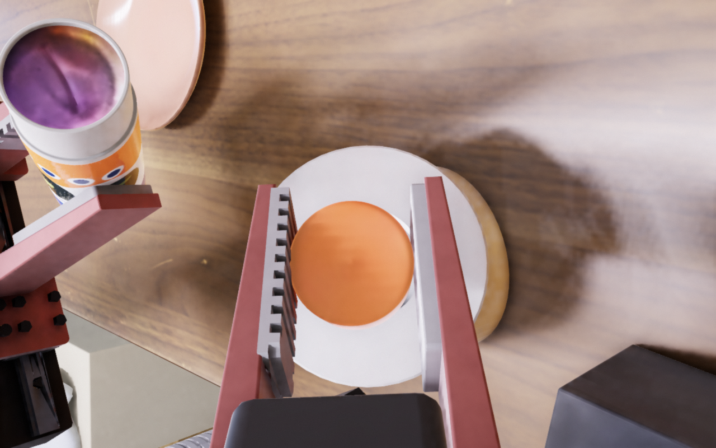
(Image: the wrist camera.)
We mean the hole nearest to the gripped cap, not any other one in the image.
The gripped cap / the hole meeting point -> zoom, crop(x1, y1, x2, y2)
crop(220, 120, 490, 390)
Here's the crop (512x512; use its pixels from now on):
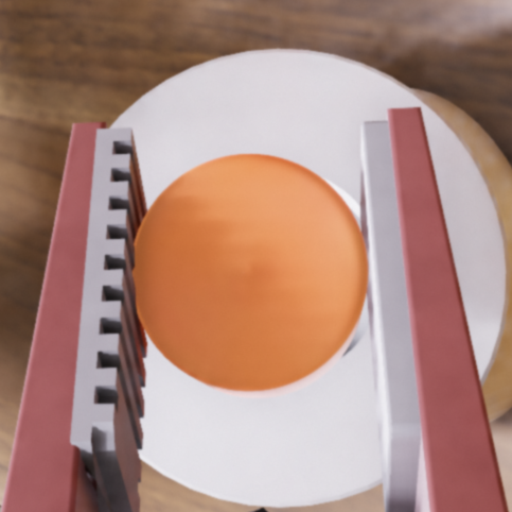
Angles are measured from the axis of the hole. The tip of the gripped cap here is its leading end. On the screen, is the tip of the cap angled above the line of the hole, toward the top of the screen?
No
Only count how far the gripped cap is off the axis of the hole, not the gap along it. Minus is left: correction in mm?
1 mm
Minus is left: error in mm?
-1 mm
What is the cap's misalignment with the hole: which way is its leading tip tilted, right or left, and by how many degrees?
Left, 1.6 degrees
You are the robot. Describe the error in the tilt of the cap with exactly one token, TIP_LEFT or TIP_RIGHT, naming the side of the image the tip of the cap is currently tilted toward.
TIP_LEFT
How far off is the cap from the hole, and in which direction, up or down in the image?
4 mm down
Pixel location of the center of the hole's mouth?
[278, 272]
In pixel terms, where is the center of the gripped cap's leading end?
[257, 291]
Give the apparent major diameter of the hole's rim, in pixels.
211
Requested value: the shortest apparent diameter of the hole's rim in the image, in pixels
208
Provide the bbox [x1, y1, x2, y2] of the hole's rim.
[174, 168, 384, 378]
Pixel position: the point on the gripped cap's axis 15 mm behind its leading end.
[252, 278]
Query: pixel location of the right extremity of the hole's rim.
[384, 271]
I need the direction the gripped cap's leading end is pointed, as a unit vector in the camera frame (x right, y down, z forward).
[0.04, 0.17, 0.98]
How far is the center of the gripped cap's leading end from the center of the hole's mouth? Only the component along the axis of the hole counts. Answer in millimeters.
Can't tell exactly when looking along the axis: about 17 to 38 mm. A look from the side would help.
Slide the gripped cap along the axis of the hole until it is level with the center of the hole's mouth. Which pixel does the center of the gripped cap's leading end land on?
[270, 302]
